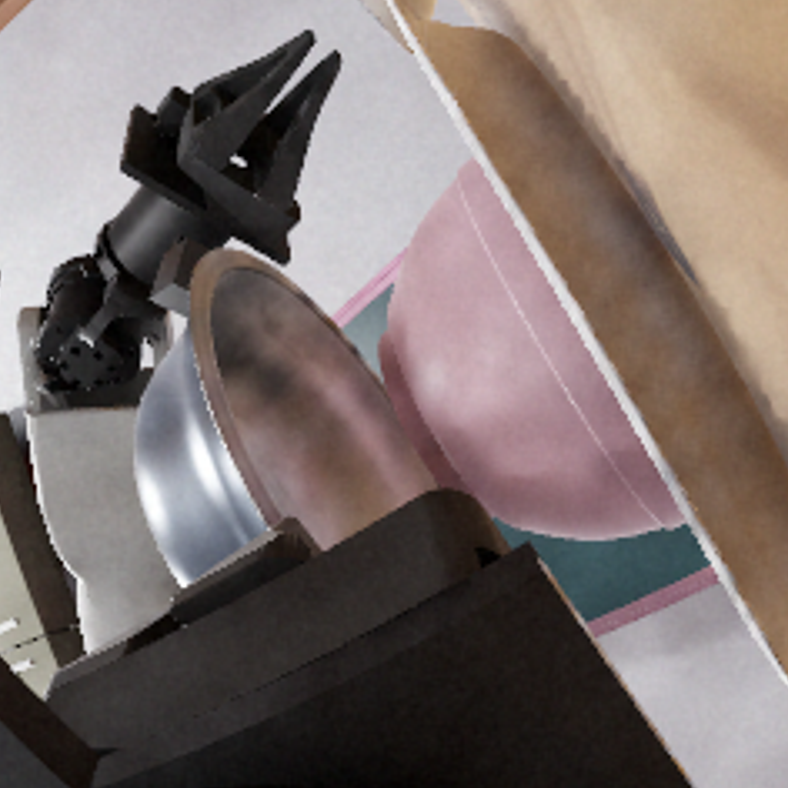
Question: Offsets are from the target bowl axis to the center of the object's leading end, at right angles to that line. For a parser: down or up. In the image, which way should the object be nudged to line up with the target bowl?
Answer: down
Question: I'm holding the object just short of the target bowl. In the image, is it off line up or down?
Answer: up
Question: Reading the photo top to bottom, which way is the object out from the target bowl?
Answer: Toward the top
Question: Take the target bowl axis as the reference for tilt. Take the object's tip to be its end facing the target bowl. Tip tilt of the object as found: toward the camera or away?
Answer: As found, the tip is tilted 4.1° away from the camera.
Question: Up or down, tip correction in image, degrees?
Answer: Down 1.9°
